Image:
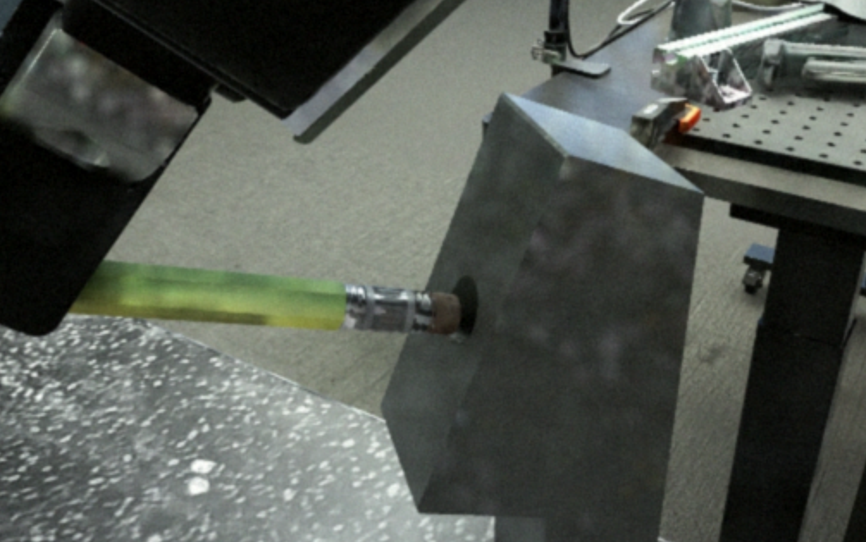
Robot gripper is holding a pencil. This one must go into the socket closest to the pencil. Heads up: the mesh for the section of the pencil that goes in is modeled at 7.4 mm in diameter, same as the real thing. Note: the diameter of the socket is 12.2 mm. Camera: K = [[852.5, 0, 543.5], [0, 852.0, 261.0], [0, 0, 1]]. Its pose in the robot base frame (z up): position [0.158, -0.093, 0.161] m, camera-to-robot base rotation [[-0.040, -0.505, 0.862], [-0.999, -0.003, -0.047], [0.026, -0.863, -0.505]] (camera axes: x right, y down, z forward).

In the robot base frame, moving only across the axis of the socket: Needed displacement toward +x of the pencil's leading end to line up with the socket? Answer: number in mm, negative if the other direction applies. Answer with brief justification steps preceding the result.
Move toward the bottom of the picture ≈ -0.8 mm, along [-0.56, 0.16, -0.81]
Move away from the viewer ≈ 1.5 mm, along [0.77, 0.46, -0.44]
x: -0.8 × -0.56 + 1.5 × 0.77 = 1.6 mm
=> 1.6
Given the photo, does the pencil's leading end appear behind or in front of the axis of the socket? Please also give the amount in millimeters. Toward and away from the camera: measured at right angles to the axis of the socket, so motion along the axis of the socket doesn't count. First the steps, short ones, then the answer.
Leading end at (454, 314), socket at (461, 311)
Gap along the axis ≈ 1.9 mm
Pushed straight in, it lands at (464, 316)
Its miss has a component of 3.7 px toward the viewer
Scale that way ≈ 2.51 px/mm
Offset = 3.7 / 2.51 = 1.5 mm
=> In front, 1.5 mm
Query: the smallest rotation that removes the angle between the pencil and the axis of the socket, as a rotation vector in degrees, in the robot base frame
[4, 2, -1]
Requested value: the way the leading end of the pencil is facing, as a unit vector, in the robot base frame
[0.33, -0.89, -0.31]
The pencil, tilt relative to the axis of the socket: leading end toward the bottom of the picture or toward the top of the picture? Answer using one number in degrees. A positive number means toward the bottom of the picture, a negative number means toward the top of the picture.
-4
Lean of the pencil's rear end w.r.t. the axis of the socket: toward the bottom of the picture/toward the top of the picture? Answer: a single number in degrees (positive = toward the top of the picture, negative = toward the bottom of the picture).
-4
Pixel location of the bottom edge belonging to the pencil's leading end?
(452, 335)
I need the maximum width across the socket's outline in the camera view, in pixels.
72 px
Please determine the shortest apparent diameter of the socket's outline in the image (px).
30 px
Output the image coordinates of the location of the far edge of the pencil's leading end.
(446, 313)
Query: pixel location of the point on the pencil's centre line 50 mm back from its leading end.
(123, 289)
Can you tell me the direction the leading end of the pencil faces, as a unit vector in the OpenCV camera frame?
[0.87, 0.10, 0.48]
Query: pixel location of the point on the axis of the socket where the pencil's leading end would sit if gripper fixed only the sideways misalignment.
(451, 309)
